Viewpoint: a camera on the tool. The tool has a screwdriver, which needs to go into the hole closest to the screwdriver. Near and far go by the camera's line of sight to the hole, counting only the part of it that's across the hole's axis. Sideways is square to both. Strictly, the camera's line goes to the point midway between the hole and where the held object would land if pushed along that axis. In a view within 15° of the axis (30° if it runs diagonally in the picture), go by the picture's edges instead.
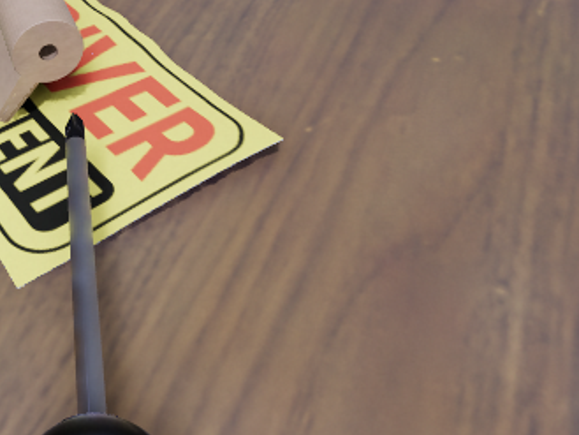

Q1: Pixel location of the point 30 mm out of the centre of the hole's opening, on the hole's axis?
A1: [70, 105]

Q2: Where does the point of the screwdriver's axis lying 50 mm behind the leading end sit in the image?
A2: [80, 238]

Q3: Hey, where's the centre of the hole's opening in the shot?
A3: [48, 52]

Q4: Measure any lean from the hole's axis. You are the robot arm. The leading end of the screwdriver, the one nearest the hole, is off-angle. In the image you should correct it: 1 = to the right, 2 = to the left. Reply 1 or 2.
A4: 2

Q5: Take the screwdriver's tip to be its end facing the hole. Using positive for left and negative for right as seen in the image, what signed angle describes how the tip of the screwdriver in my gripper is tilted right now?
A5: -12.4°

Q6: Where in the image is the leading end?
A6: [73, 114]

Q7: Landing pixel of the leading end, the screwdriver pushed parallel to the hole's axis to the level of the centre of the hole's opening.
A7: [47, 52]

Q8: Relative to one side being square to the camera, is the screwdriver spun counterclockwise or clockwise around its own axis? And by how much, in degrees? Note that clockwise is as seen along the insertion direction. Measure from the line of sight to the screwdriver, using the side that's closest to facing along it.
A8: Unclear from this view: somewhere between 46.0° clockwise and 16.0° clockwise. I'd look again from closer, or from another side.

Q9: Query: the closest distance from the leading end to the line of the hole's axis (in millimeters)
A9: 0.3 mm
